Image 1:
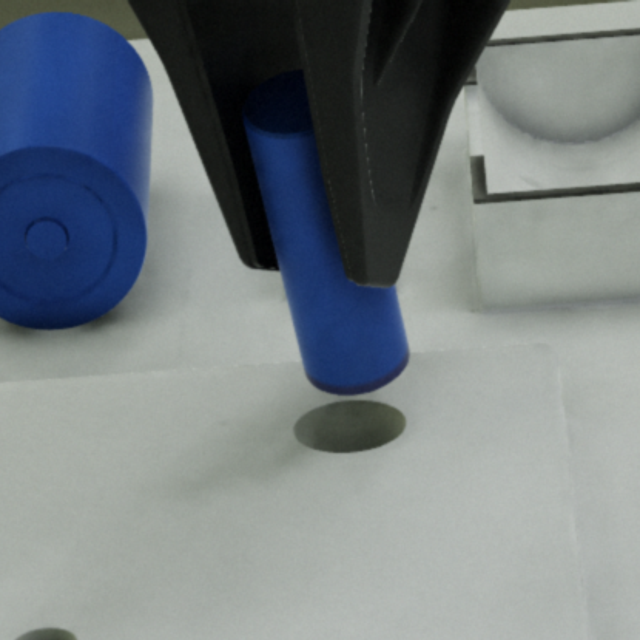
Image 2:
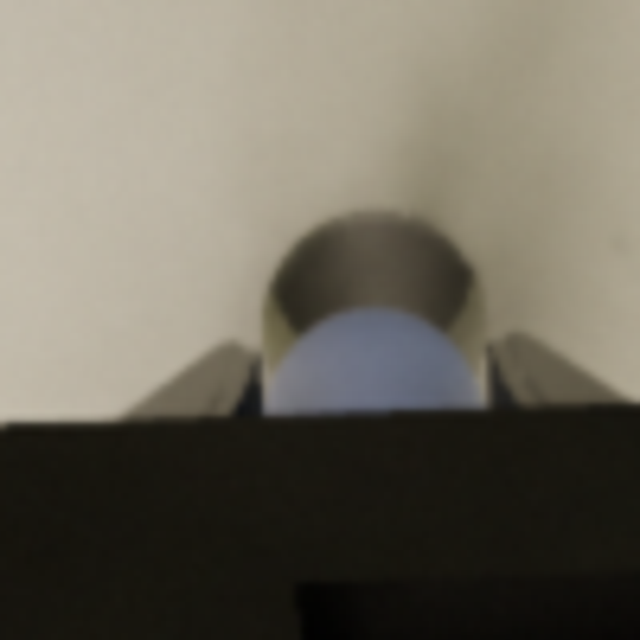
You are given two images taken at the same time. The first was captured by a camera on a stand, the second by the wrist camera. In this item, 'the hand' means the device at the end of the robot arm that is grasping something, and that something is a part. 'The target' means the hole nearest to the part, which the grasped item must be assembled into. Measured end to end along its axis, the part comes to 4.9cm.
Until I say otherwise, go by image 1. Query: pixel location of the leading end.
(357, 362)
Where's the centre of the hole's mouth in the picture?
(349, 425)
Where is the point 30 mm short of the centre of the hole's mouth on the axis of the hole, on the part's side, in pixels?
(334, 244)
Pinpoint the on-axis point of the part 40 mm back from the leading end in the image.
(309, 152)
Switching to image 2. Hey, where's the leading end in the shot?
(374, 430)
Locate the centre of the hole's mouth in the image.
(374, 326)
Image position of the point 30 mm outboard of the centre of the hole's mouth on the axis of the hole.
(386, 522)
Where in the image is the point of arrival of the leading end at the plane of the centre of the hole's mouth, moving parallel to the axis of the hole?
(371, 376)
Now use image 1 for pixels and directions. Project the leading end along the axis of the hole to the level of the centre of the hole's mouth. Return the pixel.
(362, 415)
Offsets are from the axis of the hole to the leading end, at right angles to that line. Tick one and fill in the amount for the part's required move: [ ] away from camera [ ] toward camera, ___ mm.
Toward camera, 3.0 mm
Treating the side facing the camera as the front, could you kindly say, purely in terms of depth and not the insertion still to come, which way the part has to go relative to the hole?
Toward the front
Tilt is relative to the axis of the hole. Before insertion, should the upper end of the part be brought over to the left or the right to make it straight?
right
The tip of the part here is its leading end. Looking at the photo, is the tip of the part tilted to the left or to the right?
To the right.
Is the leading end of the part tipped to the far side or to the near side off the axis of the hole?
Far side
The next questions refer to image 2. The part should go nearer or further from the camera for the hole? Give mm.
Nearer, 3.5 mm.
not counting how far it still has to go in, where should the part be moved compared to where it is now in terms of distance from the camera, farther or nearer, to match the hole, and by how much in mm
nearer, 3.5 mm
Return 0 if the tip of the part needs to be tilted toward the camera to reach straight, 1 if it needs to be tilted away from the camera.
0
